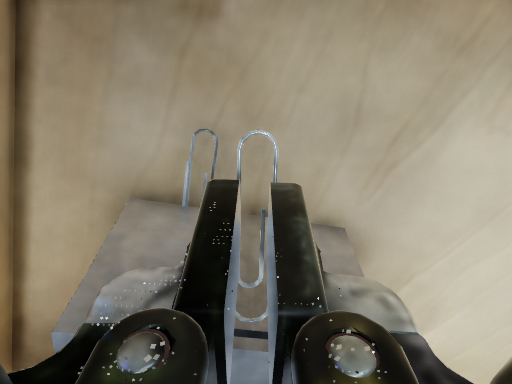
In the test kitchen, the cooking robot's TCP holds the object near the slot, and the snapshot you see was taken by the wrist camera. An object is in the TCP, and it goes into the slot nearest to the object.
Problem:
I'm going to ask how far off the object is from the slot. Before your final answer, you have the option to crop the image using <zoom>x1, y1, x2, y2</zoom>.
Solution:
<zoom>150, 130, 380, 360</zoom>
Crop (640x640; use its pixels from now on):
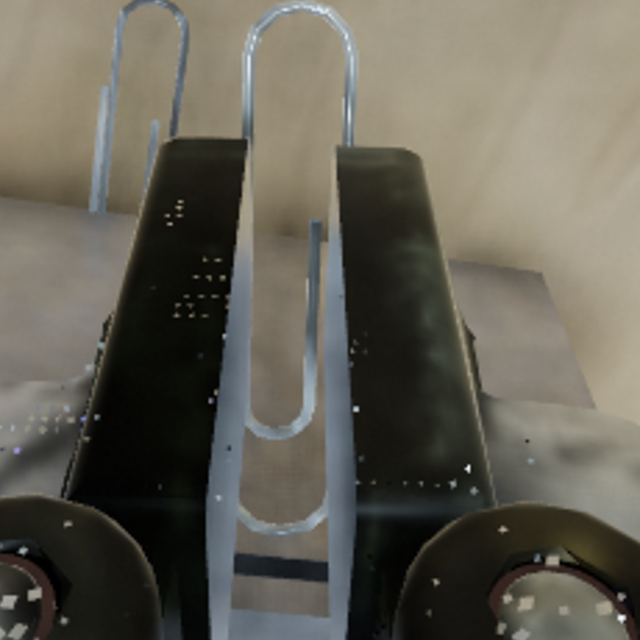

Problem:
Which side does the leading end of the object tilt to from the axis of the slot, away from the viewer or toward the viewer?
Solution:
toward

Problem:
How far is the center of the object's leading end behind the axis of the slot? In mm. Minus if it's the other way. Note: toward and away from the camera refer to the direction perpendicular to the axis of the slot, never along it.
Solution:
2.2

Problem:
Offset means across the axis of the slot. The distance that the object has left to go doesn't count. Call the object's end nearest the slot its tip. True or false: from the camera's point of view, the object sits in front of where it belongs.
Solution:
False

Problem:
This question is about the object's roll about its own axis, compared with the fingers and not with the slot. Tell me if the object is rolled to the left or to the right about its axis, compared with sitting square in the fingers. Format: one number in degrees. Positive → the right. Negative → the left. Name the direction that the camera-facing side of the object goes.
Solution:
1

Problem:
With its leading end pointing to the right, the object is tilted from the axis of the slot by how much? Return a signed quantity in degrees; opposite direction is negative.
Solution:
11

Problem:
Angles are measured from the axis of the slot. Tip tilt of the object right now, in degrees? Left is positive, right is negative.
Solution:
-11°
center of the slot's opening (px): [274, 567]
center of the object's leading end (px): [280, 536]
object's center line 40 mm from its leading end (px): [291, 113]
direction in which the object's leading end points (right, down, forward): [-0.03, 0.96, 0.28]
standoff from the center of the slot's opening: 1.5 mm
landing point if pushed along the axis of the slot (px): [277, 546]
